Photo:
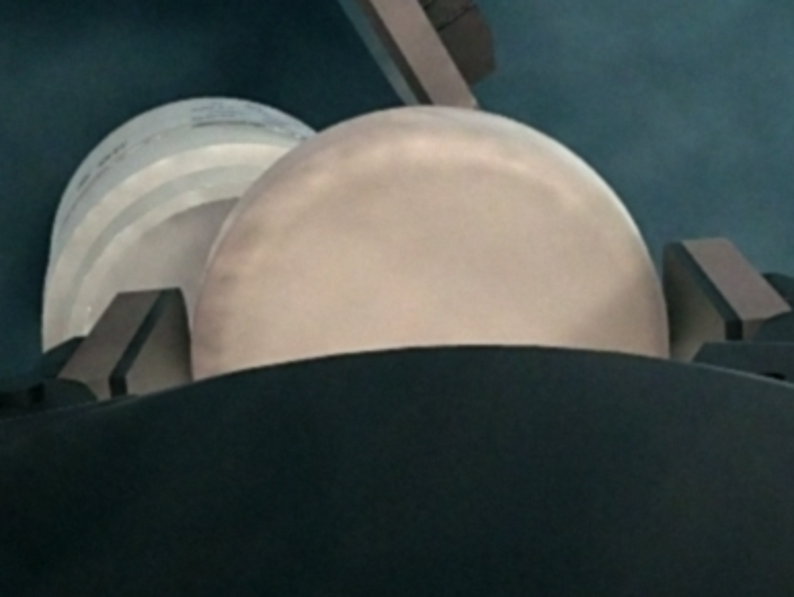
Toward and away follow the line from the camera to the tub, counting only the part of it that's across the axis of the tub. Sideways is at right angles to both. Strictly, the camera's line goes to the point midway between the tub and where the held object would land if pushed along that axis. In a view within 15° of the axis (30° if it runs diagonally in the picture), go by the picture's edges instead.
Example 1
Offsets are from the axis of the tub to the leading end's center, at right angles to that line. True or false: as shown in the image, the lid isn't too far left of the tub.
True

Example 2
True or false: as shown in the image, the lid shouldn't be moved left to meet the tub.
False

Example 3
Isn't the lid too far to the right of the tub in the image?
Yes

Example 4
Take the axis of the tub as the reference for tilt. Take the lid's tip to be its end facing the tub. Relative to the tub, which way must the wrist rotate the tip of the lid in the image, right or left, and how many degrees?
Left, 9.7 degrees

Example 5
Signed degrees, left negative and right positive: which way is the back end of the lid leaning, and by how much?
-9.7°

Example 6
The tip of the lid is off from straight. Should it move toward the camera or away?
toward
